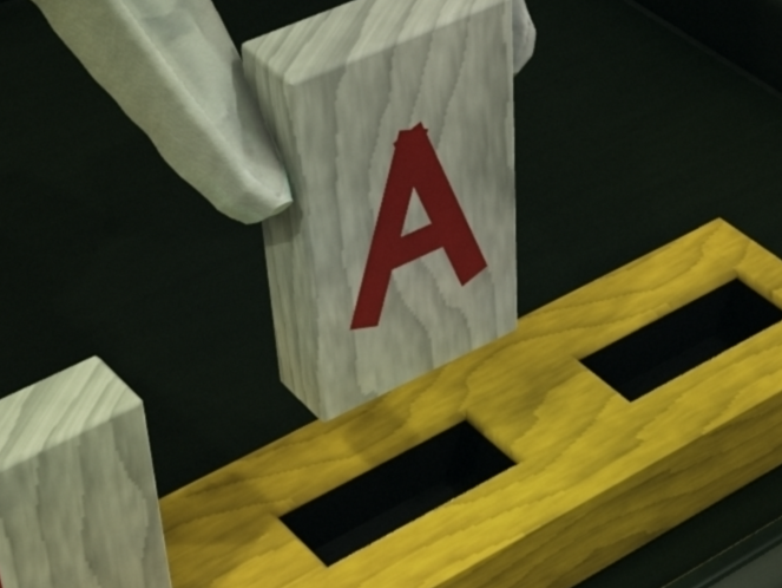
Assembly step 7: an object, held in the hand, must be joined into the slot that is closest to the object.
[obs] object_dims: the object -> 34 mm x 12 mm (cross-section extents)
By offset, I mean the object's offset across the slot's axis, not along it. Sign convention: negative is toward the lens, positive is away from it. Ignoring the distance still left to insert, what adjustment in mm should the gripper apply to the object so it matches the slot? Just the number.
-2.7

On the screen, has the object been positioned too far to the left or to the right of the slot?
It has been positioned too far to the right.

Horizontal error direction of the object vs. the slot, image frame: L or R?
R

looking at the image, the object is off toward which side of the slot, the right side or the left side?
the right side

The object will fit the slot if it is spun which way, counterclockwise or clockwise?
counterclockwise

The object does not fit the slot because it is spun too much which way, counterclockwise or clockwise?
clockwise
